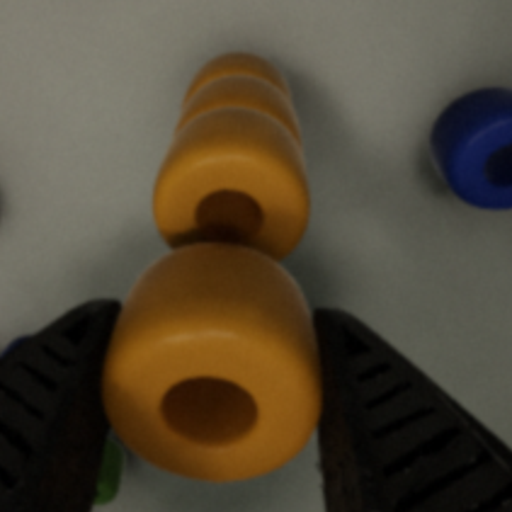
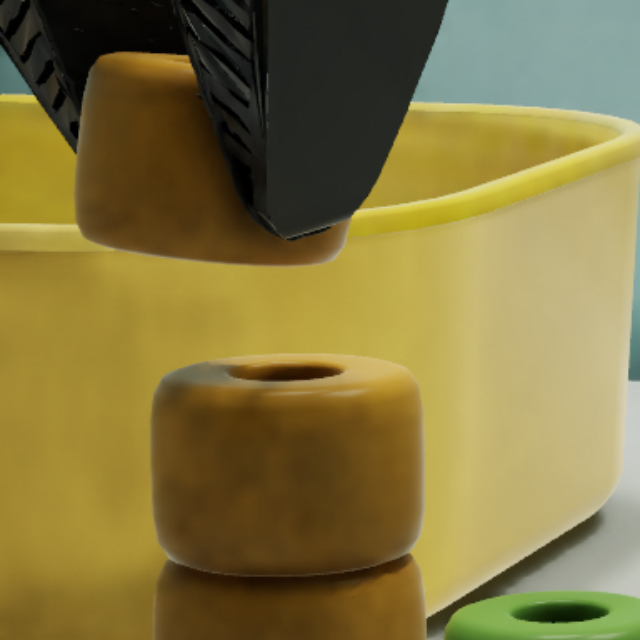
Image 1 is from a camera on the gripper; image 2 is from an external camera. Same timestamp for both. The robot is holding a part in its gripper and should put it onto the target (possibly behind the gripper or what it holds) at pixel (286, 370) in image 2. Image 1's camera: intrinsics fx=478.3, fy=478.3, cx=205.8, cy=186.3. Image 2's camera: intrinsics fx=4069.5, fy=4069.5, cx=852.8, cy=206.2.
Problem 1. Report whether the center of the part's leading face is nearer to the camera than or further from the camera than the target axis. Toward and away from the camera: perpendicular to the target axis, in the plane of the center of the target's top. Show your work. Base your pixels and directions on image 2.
Image 2: leading end at [208, 251], target at [286, 370]
Image 1: leading end at [217, 311], target at [229, 220]
Let g be the gap along the axis, d the offset away from image 2's camera, and s the offset to the right in image 2
s ≈ -7.6 mm
In image 2 it looks 12.3 mm out along the axis: 0.99 g + 0.16 d = 12.3
In image 1 it looks -0.4 mm across the axis (right is positive): -0.9 d + 0.43 s = -0.4
Solving: g = 12.9 mm, d = -3.2 mm
So: Nearer
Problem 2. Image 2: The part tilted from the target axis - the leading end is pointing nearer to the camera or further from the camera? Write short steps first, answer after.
Leading end at [208, 251]
10 mm back along its center line: [218, 154]
If it were straight, that would be at [206, 154]
The difference has a component of 0.4 px further from the camera
At about 1.07 px/mm, that's 0.4 / 1.07 = 0.4 mm
Its rear end leans asin(0.4 / 10) = 2° that way, so its leading end points nearer to the camera
So: Nearer
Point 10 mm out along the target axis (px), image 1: [225, 258]
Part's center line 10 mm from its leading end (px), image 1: [213, 358]
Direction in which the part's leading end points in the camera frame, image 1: [0.07, -0.41, 0.91]
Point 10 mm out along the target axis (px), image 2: [284, 274]
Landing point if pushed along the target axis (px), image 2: [211, 377]
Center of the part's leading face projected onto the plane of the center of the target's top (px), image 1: [223, 257]
